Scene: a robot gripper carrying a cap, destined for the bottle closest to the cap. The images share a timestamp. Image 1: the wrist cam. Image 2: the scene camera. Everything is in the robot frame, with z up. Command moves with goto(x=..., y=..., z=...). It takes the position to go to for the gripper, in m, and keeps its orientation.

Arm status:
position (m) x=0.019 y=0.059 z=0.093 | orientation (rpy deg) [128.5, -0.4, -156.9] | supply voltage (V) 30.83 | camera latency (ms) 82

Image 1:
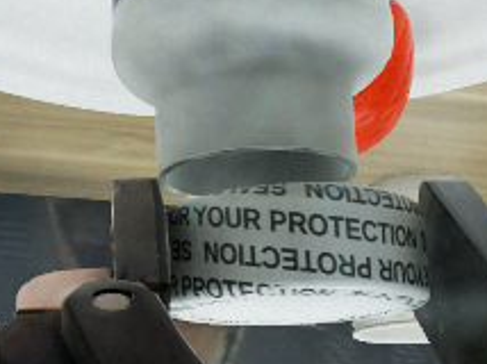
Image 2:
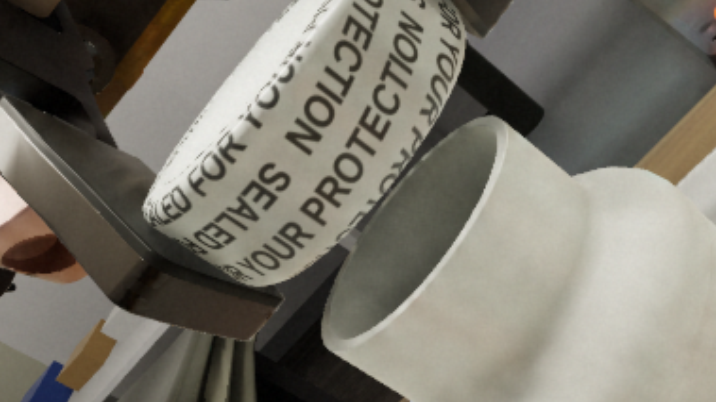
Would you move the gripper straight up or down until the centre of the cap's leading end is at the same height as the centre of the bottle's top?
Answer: goto(x=0.019, y=0.059, z=0.085)

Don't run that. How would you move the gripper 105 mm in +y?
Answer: goto(x=0.019, y=0.164, z=0.093)
